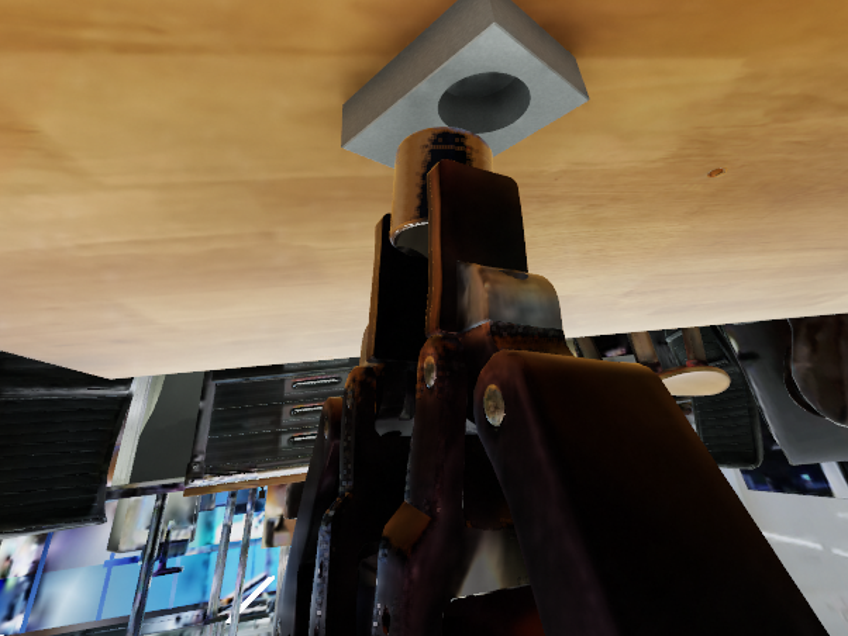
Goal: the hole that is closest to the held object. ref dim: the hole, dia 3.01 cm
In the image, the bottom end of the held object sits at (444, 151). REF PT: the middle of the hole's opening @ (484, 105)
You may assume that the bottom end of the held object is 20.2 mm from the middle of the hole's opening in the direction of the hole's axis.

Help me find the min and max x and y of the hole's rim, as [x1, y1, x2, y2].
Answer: [437, 72, 530, 133]
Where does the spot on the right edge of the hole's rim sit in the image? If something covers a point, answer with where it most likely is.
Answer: (530, 98)
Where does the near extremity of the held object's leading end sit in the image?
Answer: (437, 123)
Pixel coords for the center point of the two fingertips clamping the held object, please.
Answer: (441, 201)
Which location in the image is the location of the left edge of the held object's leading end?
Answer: (398, 154)
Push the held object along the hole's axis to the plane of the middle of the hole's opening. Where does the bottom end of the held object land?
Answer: (438, 97)
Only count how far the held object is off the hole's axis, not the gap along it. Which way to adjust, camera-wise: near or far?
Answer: Far.
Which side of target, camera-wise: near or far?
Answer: Near.
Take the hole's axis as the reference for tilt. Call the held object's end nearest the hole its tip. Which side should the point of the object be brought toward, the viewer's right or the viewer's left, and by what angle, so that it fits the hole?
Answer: The viewer's left, 6°
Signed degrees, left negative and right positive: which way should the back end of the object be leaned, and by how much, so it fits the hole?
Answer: +6°
